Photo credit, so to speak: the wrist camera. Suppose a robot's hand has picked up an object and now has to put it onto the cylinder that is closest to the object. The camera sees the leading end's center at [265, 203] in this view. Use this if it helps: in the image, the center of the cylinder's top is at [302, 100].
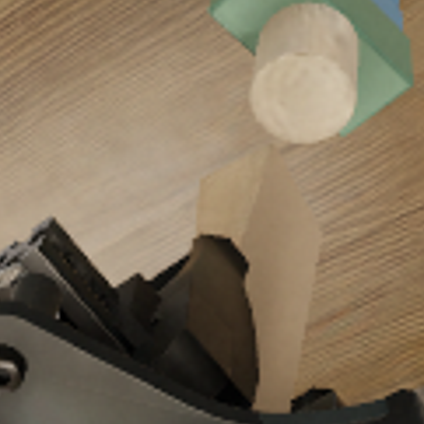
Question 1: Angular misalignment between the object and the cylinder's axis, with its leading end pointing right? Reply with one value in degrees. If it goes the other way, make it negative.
-1
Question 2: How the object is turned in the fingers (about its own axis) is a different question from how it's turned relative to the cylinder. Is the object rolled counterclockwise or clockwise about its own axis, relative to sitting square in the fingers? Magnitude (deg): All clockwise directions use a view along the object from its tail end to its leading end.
8° clockwise
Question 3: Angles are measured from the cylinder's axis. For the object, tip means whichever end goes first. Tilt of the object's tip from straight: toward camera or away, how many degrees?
Away, 13°
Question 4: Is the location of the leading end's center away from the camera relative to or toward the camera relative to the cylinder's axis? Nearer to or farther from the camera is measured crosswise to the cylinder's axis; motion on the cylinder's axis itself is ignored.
away
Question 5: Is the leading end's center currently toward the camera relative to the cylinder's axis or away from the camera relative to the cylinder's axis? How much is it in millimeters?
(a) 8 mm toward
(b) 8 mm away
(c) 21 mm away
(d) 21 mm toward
b
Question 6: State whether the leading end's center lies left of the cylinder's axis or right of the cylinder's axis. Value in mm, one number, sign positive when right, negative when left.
-6
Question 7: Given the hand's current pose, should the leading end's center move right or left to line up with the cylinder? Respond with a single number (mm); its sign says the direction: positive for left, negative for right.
-6
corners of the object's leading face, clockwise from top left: [205, 172], [274, 141], [323, 233], [257, 262]
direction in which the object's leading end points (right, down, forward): [0.02, -0.43, 0.90]
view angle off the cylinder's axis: 32°
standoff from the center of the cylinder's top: 37 mm
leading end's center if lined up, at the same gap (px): [293, 180]
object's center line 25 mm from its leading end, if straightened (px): [255, 270]
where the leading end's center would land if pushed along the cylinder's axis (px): [277, 122]
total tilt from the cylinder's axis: 13°
